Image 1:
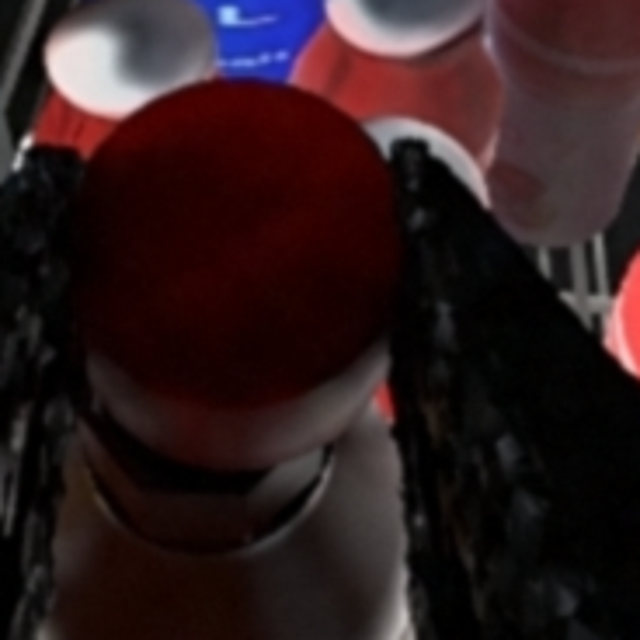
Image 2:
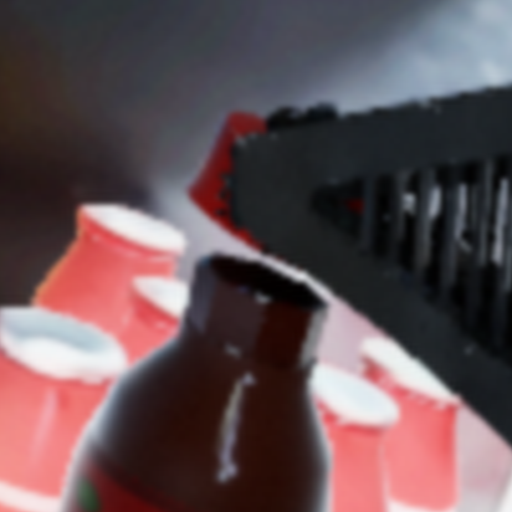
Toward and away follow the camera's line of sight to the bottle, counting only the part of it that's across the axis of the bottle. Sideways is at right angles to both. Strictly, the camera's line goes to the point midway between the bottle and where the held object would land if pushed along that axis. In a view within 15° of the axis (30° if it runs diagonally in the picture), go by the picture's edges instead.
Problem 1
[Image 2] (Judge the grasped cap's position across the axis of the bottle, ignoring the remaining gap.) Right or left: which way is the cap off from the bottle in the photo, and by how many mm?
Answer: Left, 2 mm
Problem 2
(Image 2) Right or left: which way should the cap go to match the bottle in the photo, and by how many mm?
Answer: Right, 2 mm
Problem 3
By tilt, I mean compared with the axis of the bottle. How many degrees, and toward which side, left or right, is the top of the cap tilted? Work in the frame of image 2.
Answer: 10 degrees, right
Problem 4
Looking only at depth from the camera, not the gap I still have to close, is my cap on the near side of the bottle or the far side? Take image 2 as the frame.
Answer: It's on the far side.
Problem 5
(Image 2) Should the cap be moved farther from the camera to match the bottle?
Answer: No
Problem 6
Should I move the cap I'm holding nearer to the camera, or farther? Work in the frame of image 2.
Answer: I should move it nearer.
